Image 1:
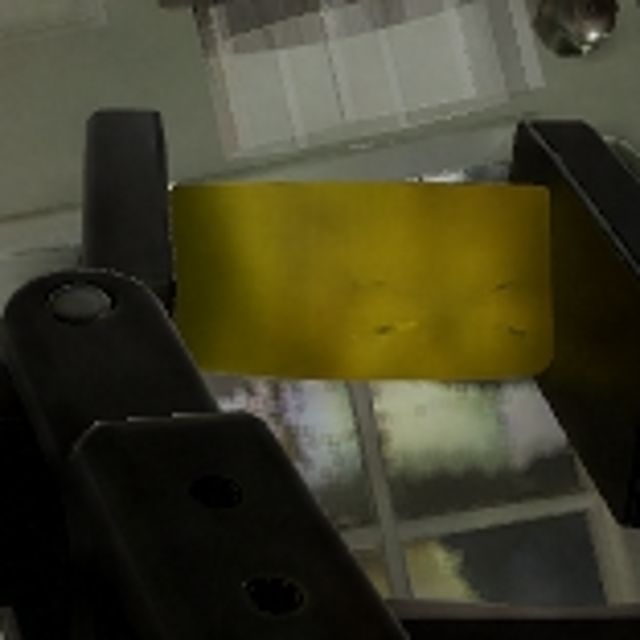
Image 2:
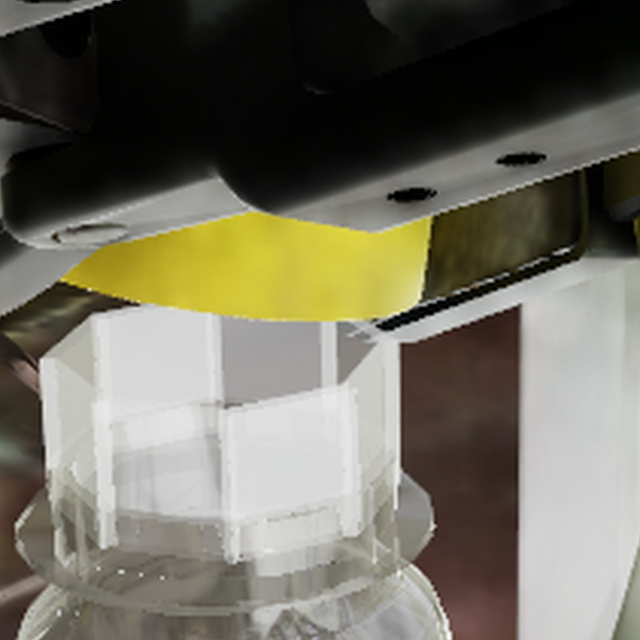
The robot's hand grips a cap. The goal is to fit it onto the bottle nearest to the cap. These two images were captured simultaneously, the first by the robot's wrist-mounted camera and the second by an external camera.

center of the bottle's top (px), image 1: (380, 126)
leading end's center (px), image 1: (356, 187)
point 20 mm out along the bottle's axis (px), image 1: (430, 351)
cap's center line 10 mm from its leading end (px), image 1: (357, 298)
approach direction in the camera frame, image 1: [-0.19, -0.97, 0.15]
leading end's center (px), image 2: (213, 270)
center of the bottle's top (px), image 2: (218, 348)
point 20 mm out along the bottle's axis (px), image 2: (210, 110)
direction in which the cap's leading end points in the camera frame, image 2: [-0.12, 0.96, 0.25]
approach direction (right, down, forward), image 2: [0.05, 0.93, 0.35]
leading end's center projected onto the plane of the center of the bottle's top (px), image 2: (215, 324)
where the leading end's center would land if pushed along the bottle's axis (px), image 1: (345, 136)
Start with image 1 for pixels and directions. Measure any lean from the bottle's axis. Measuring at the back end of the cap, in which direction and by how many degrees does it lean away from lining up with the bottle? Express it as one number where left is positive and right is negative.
+11.2°
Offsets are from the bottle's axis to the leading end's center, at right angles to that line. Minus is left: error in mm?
-3.3 mm
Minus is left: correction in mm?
3.3 mm
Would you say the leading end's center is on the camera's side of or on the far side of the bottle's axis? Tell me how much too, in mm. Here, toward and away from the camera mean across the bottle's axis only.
4.9 mm to the far side
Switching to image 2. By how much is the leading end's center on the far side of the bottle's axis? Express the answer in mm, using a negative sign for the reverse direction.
5.9
